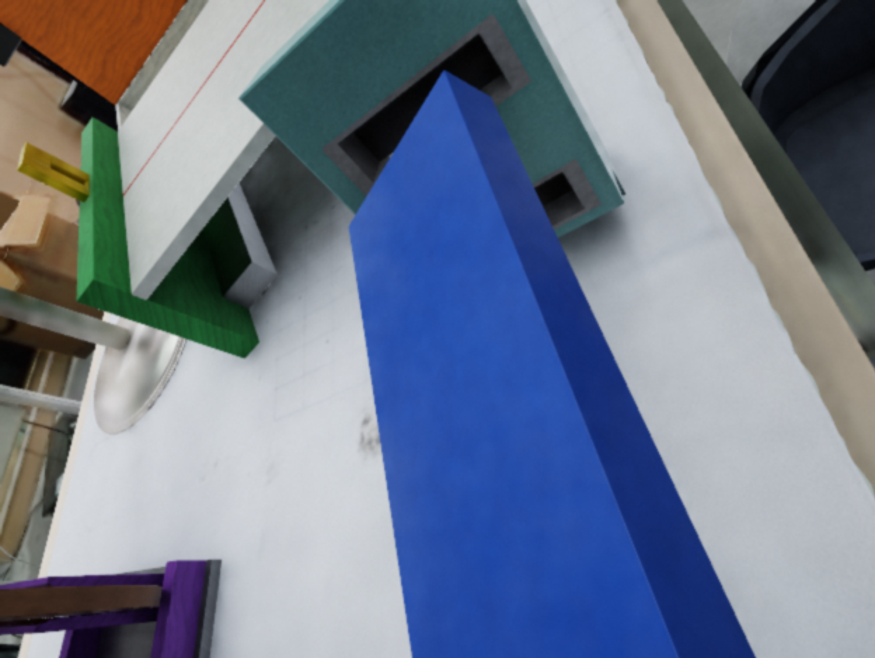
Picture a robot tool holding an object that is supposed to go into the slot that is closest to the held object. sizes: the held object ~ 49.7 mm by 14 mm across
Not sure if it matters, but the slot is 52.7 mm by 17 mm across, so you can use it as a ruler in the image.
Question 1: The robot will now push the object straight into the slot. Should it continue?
No. Swing the object's back end 15° left and 6° toward the camera, pivoting on its leading end. Roll it 21° clockwise, as seen from its back end. Then push it straight in.
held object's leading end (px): x=413, y=167
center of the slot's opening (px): x=420, y=117
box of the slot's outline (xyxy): [337, 33, 511, 184]
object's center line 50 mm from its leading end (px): x=455, y=320
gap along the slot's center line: 29 mm
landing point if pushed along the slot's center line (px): x=420, y=118
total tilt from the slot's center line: 16°
